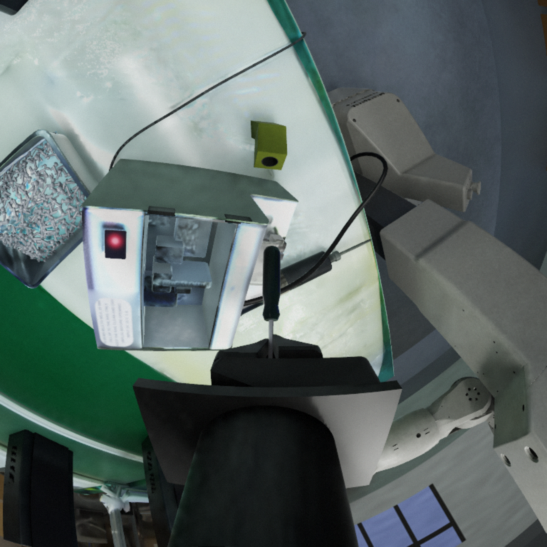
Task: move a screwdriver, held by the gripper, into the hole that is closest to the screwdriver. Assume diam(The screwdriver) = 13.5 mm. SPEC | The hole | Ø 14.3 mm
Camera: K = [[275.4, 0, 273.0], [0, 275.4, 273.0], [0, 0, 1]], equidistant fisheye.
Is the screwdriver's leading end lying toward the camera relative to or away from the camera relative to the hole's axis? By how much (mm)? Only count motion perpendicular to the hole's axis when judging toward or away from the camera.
Away, 0.2 mm
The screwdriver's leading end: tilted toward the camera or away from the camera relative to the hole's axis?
Away
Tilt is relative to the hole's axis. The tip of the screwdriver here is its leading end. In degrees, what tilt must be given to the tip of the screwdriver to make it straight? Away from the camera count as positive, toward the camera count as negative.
-9.1°
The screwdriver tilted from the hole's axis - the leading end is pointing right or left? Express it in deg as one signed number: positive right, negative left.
+0.7
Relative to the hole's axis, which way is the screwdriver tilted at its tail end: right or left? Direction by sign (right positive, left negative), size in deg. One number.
-0.7
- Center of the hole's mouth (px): (269, 161)
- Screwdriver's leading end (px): (271, 247)
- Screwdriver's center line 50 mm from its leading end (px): (271, 307)
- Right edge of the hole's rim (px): (277, 161)
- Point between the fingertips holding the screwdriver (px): (270, 344)
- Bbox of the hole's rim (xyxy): [262, 157, 277, 166]
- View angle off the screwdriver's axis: 60.8°
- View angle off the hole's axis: 52.0°
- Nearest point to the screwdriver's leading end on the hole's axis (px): (269, 247)
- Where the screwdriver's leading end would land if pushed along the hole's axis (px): (271, 161)
